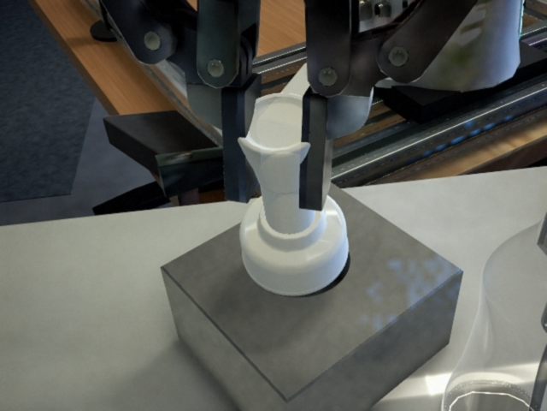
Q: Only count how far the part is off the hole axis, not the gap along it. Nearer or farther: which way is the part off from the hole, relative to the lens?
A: Nearer
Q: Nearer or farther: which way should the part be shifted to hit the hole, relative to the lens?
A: Farther
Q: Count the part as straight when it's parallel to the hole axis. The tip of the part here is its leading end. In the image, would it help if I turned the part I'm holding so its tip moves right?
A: No
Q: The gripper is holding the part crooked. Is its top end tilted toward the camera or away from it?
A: toward
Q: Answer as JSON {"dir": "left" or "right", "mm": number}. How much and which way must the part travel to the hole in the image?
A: {"dir": "right", "mm": 1.4}
